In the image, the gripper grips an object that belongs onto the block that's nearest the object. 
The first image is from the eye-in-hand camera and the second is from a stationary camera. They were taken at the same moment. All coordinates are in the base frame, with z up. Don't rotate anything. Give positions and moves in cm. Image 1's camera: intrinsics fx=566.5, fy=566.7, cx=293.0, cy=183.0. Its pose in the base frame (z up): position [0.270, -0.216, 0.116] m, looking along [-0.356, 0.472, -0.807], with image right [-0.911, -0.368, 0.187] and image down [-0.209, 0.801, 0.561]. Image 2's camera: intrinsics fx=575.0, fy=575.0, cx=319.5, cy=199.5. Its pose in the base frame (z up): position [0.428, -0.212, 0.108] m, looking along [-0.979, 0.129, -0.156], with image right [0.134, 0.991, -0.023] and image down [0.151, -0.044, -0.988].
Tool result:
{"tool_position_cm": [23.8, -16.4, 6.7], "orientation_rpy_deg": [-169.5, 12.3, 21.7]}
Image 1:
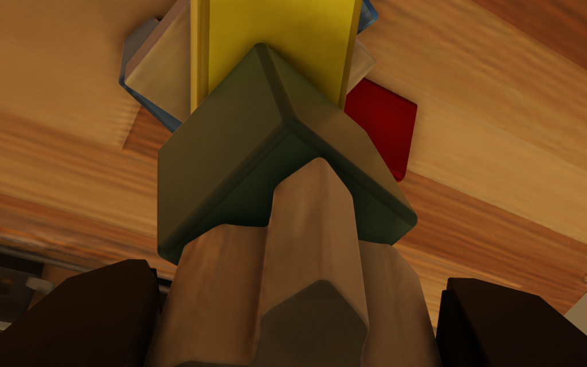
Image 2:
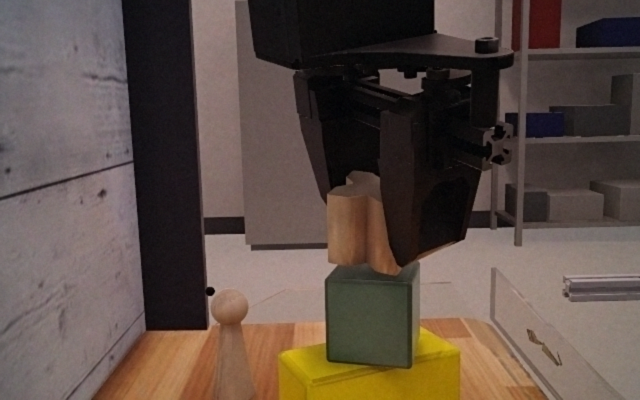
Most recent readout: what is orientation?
[-169.5, 12.3, 21.7]
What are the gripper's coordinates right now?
[23.8, -16.4, 6.7]
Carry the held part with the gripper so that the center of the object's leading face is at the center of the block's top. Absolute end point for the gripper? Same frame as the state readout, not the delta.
[23.8, -16.4, 6.2]
